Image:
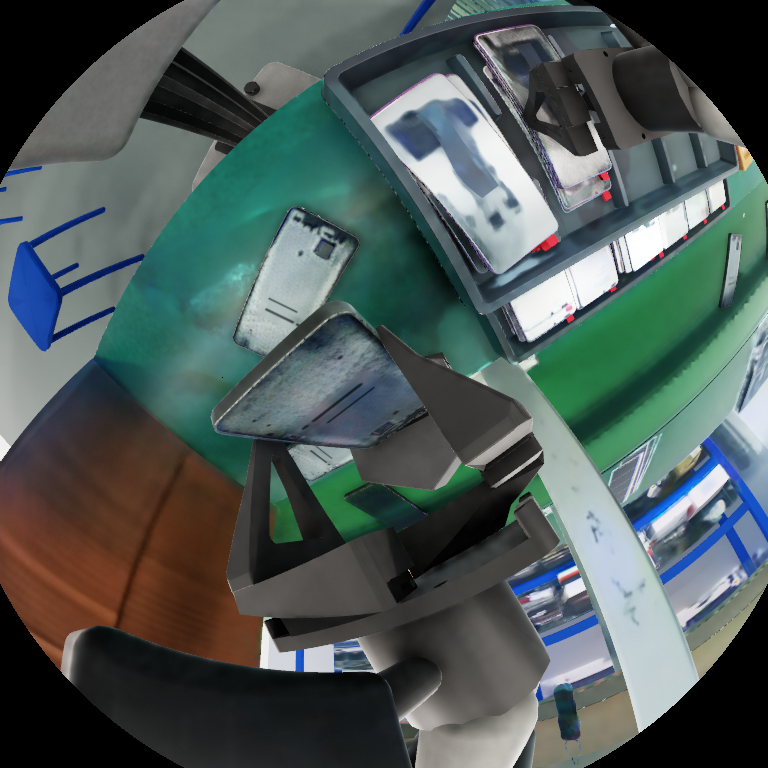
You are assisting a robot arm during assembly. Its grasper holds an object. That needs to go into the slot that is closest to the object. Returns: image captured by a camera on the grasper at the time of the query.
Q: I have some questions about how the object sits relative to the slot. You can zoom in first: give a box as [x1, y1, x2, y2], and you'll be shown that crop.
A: [200, 260, 520, 580]
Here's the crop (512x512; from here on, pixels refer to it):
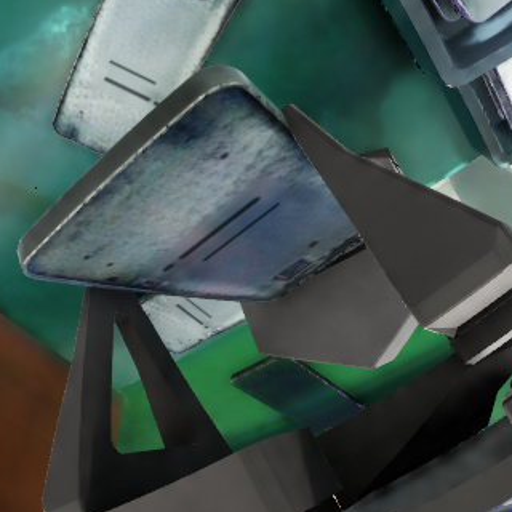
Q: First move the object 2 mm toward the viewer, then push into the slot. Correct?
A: No. That move goes the wrong way. Turn the object 8.3° clockwise, as seen from its rear end. Move the object 2 mm away from the viewer. Then guide it straight in.
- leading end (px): (324, 258)
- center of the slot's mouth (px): (323, 258)
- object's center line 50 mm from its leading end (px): (288, 245)
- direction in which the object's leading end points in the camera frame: [0.37, 0.23, 0.90]
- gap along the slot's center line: 2 mm
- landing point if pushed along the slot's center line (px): (326, 259)
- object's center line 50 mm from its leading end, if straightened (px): (286, 245)
